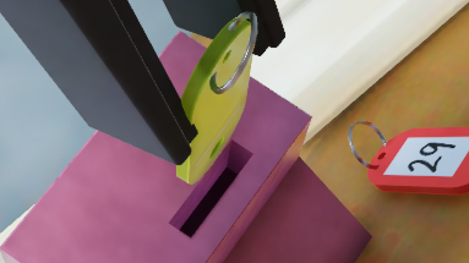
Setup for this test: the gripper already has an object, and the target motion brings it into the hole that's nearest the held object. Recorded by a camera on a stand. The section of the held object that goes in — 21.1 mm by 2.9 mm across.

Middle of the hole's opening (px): (211, 187)
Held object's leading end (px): (209, 156)
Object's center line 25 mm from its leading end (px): (214, 105)
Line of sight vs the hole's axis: 20°
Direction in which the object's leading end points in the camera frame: [-0.14, 0.45, 0.88]
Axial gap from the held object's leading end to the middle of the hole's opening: 15.1 mm
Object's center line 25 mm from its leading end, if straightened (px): (216, 109)
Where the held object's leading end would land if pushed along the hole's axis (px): (206, 181)
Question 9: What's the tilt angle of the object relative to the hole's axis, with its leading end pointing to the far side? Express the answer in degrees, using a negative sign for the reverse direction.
-2
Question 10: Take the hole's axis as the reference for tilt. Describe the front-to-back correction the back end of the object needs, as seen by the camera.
Leaning toward the camera
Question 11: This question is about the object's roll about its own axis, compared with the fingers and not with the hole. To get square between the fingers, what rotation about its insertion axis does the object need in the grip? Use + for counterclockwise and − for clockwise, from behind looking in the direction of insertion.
-3°
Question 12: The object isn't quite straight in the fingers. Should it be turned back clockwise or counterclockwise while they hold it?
It should be turned back clockwise, 3 degrees.
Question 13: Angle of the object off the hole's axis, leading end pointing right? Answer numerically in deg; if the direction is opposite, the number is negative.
1
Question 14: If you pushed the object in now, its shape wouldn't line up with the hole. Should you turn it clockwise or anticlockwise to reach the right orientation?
Turn it clockwise.
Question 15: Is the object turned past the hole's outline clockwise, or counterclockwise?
counterclockwise
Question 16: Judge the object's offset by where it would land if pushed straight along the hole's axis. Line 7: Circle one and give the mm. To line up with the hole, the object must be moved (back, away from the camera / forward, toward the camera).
Forward, toward the camera, 1.4 mm
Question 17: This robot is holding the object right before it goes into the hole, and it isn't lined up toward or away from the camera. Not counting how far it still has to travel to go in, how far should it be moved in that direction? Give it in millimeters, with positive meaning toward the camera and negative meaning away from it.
+1.4 mm
